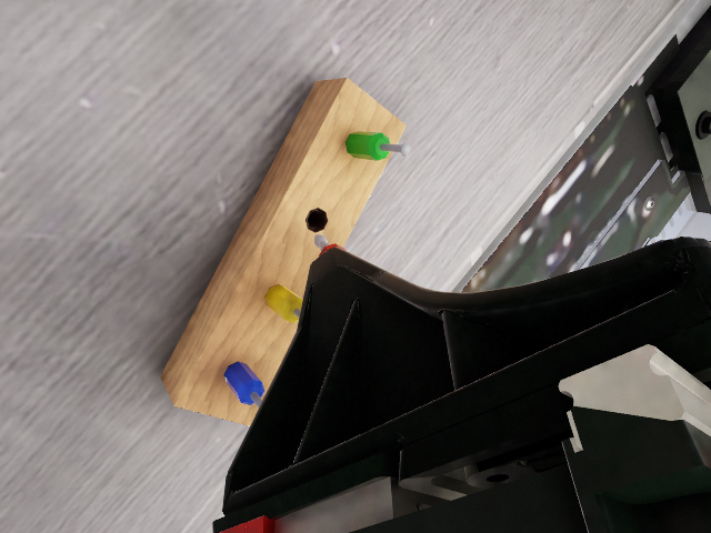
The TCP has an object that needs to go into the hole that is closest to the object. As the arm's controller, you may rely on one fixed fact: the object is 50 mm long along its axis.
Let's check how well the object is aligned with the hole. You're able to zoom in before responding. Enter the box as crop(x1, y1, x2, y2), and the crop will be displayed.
crop(230, 170, 350, 290)
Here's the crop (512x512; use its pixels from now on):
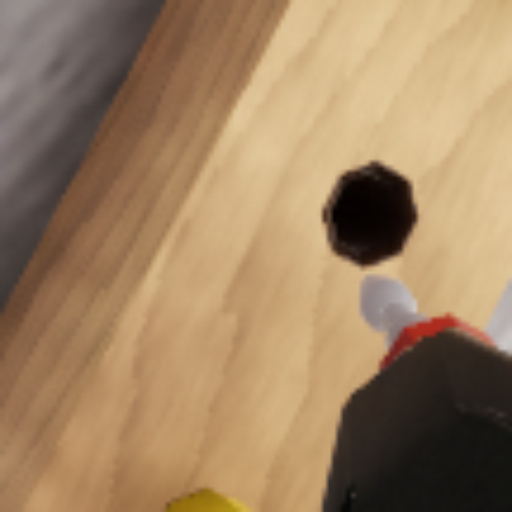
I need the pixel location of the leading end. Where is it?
(369, 282)
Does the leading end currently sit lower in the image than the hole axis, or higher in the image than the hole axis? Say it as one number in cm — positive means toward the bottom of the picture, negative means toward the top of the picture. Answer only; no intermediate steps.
0.54
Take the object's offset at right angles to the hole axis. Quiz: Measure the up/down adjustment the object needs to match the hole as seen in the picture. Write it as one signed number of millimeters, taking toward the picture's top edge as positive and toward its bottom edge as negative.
+5.4 mm
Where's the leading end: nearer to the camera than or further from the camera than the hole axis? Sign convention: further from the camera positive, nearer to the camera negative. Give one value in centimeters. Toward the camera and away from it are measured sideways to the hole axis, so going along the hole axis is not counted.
-0.21
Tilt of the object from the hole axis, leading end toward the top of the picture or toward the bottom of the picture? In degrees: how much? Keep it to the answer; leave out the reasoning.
Up, 14.1°
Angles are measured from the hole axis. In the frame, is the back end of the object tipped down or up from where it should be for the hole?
down
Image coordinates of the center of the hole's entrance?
(370, 215)
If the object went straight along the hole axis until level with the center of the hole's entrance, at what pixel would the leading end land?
(327, 264)
